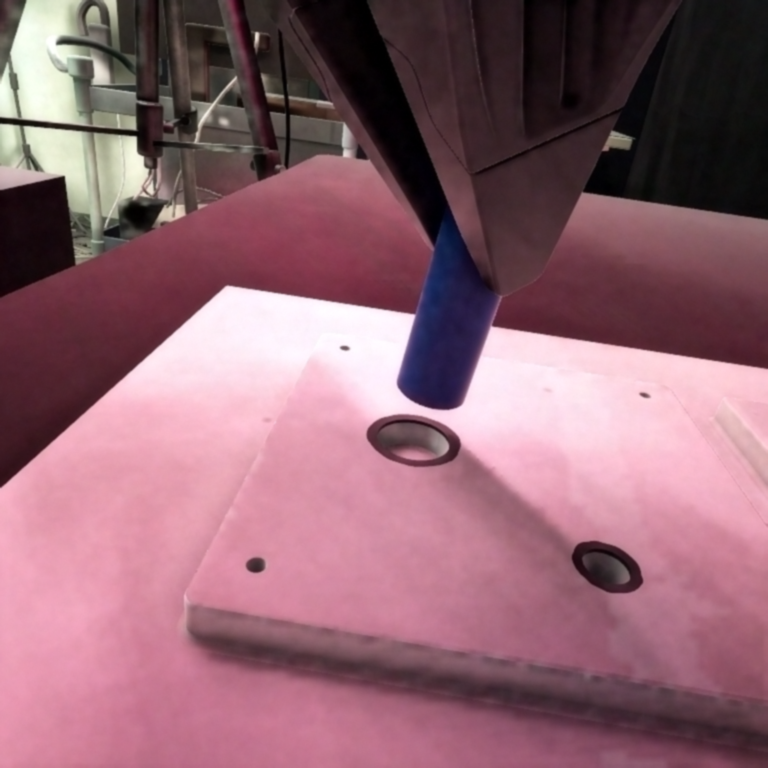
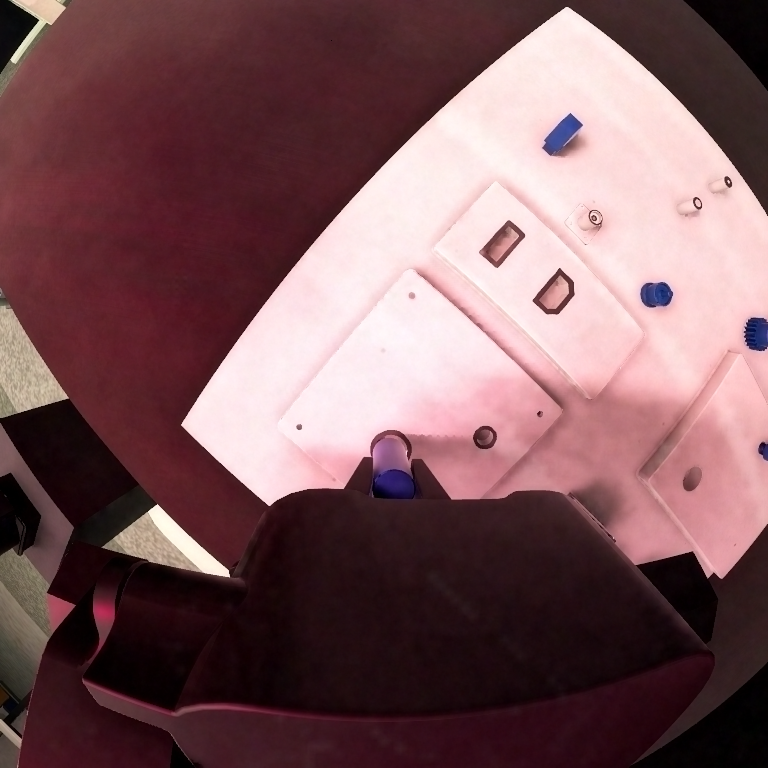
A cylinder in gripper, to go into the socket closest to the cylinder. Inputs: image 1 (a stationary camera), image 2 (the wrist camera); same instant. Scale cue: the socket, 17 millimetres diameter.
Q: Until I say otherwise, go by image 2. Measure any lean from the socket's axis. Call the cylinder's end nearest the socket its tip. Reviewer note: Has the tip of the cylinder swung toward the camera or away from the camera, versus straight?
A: The tip has swung 5° away from the camera.

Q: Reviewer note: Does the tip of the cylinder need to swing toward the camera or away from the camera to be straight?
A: The tip needs to swing 5° toward the camera.

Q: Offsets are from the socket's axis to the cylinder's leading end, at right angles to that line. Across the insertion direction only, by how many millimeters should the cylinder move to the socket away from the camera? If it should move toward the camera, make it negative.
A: +3 mm

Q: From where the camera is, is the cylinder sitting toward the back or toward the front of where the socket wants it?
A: front

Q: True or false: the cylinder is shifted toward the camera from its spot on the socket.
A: True

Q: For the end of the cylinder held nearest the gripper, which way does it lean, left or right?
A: right

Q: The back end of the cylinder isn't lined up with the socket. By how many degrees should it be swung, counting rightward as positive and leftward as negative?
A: -5°

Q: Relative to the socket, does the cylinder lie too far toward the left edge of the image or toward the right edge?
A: It lies too far toward the left edge.

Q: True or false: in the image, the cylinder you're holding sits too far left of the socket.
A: True
